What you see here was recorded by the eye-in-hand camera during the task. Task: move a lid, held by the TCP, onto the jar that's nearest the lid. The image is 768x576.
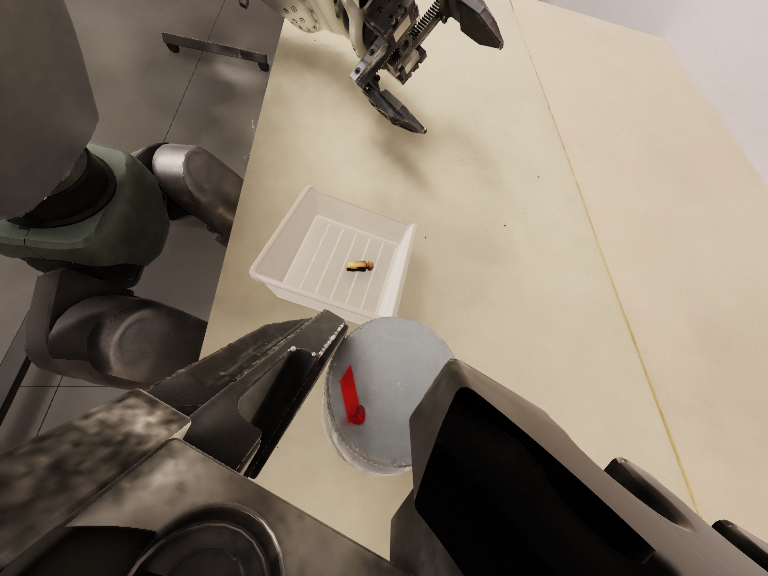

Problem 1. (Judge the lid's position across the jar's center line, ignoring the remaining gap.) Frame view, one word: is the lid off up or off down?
up
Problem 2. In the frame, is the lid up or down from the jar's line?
It's up from the line in the frame.
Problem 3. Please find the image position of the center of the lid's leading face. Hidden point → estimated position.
[392, 385]
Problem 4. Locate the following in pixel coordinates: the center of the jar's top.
[389, 408]
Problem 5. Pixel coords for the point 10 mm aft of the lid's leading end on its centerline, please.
[400, 384]
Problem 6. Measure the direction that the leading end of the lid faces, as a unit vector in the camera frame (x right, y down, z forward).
[-0.24, 0.38, 0.89]
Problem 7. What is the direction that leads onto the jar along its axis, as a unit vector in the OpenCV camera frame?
[-0.19, 0.38, 0.91]
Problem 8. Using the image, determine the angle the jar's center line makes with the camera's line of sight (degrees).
12
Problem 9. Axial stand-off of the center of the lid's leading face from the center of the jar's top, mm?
Unclear when looking along the axis: probably 0 to 6 mm. A look from the side would settle it.
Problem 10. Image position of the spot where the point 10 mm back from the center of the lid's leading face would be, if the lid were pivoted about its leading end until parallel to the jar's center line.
[398, 384]
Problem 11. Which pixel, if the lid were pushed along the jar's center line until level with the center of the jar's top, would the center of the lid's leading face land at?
[389, 386]
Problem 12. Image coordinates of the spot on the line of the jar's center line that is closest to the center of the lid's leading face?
[392, 408]
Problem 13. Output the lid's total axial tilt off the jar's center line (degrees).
3
